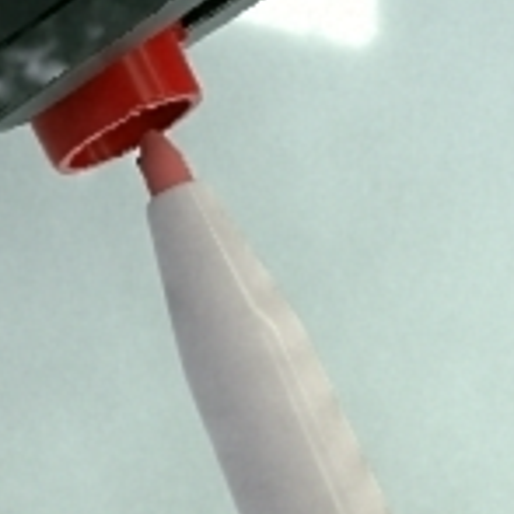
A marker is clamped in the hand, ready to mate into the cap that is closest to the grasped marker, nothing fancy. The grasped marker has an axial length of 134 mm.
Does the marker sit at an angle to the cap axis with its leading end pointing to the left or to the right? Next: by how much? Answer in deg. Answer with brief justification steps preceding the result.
Leading end at (148, 133)
20 mm back along its center line: (274, 425)
If it were straight, that would be at (294, 417)
The difference has a component of 20.8 px to the left
At about 16.12 px/mm, that's 20.8 / 16.12 = 1.3 mm
Its rear end leans asin(1.3 / 20) = 4° that way, so its leading end points to the right
Answer: right, 4°
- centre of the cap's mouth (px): (129, 134)
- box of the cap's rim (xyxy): [67, 99, 191, 168]
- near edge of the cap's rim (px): (122, 121)
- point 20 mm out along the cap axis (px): (273, 416)
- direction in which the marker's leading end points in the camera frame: [-0.39, -0.92, 0.06]
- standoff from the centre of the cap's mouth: 0.9 mm
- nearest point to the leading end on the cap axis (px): (136, 146)
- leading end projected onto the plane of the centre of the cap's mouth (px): (142, 120)
